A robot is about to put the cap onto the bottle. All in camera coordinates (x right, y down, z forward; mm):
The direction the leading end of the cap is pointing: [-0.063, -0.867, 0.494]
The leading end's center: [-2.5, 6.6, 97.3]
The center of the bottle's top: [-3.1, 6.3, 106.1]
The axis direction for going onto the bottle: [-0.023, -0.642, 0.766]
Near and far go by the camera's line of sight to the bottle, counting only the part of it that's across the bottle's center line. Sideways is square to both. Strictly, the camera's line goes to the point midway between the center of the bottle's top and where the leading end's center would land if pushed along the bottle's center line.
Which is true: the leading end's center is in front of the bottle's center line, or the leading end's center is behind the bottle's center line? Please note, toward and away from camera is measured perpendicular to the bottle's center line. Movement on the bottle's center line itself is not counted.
In front

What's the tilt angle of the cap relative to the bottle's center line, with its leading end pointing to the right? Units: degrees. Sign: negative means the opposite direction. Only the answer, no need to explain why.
-2.7

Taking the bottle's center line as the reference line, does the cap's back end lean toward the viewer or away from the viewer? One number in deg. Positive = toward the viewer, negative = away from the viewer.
-20.3
